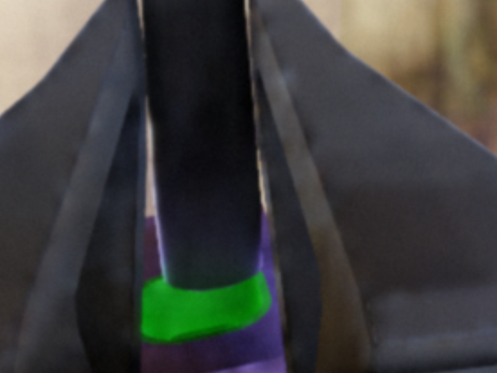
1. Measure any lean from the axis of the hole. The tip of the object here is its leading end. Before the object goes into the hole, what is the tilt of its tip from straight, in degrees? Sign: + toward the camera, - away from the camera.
-2°
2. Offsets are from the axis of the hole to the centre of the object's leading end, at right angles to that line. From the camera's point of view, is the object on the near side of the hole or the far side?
The far side.
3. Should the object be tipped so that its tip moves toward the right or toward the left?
Its tip should move toward the right.
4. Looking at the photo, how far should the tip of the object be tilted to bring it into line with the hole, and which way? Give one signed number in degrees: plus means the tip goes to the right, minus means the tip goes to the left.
5°
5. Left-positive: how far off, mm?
-3.4 mm
